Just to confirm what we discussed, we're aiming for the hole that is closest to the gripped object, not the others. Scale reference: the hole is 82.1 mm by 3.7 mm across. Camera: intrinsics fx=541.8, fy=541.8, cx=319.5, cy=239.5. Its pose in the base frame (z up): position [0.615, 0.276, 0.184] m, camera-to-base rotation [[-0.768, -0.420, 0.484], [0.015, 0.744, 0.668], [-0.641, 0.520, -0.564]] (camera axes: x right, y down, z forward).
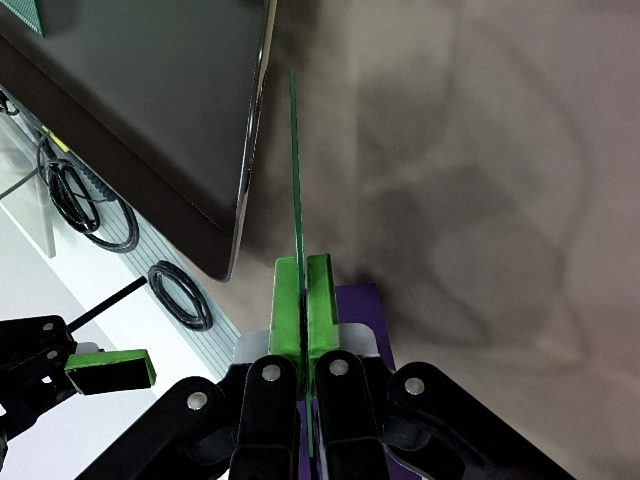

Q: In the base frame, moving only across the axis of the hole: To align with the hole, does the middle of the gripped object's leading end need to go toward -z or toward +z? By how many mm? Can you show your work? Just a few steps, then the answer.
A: Move to the right ≈ -0.1 mm, along [-0.73, 0.00, -0.69]
Move away from the viewer ≈ -3.6 mm, along [0.69, 0.00, -0.73]
z: -0.1 × -0.69 + -3.6 × -0.73 = 2.7 mm
Answer: 2.7 mm +z
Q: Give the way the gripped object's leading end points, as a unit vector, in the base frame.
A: [-0.02, 1.00, 0.02]
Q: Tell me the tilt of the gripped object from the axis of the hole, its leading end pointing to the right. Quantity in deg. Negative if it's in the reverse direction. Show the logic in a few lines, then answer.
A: Leading end at (307, 370)
50 mm back along its center line: (303, 291)
If it were straight, that would be at (303, 293)
The difference has a component of 0.1 px to the left
At about 2.64 px/mm, that's 0.1 / 2.64 = 0.0 mm
Its rear end leans asin(0.0 / 50) = 0° that way
Answer: 0
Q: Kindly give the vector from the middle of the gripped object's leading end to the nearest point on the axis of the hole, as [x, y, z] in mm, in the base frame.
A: [-2.4, 0.0, 2.7]
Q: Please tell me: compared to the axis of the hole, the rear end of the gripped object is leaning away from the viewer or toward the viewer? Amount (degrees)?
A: 2° away
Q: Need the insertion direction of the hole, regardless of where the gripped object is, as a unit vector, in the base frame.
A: [0.00, 1.00, 0.00]
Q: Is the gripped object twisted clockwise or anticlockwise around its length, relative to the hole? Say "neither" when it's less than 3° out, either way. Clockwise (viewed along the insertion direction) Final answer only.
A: neither
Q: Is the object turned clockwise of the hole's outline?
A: Yes.
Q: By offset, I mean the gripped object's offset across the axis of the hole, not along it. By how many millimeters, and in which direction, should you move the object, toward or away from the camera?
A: 3.6 mm toward the camera
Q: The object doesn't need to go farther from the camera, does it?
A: No, it doesn't.
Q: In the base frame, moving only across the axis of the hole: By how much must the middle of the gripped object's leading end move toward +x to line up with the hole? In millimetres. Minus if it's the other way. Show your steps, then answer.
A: Move to the right ≈ -0.1 mm, along [-0.73, 0.00, -0.69]
Move away from the viewer ≈ -3.6 mm, along [0.69, 0.00, -0.73]
x: -0.1 × -0.73 + -3.6 × 0.69 = -2.4 mm
Answer: -2.4
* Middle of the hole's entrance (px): (309, 409)
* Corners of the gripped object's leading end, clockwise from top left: (302, 304), (306, 304), (313, 456), (309, 457)
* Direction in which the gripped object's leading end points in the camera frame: [0.02, 0.76, 0.65]
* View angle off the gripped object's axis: 36°
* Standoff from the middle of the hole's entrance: 25.3 mm
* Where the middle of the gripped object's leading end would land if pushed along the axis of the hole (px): (309, 402)
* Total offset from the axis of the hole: 3.6 mm
